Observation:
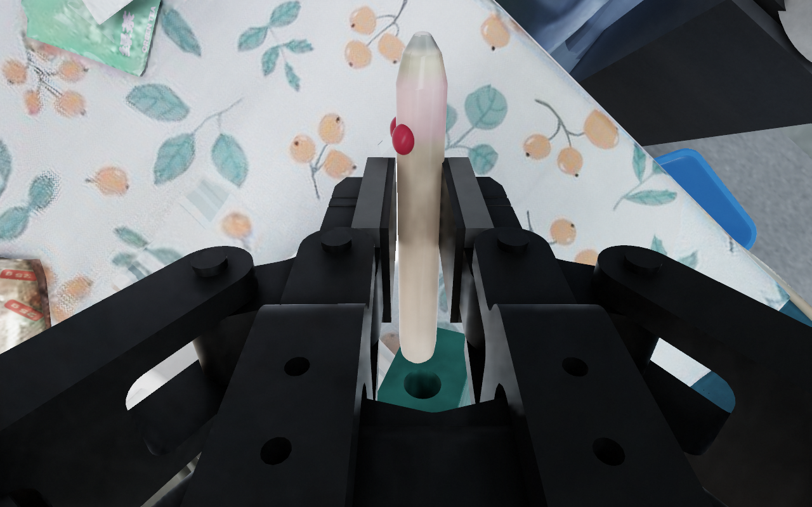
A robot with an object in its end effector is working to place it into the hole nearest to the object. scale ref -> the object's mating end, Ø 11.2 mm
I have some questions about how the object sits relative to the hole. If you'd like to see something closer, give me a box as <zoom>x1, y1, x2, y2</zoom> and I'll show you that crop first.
<zoom>320, 260, 520, 460</zoom>
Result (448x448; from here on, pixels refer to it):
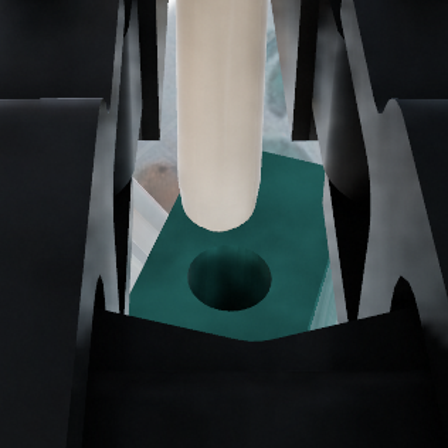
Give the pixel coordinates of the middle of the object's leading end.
(218, 218)
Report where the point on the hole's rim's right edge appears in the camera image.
(271, 278)
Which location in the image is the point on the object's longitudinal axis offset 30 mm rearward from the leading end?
(221, 44)
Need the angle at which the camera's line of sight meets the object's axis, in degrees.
44.5°
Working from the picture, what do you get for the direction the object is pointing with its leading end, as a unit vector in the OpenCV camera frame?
[0.00, 0.84, 0.54]
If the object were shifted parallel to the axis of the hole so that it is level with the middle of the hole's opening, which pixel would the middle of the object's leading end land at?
(216, 284)
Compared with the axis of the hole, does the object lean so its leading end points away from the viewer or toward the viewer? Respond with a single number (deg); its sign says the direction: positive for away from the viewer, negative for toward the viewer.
-0.2
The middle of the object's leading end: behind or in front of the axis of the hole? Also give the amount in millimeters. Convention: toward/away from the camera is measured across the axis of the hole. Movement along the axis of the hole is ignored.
in front, 1.6 mm
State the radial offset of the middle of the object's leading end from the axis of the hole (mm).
2.4 mm
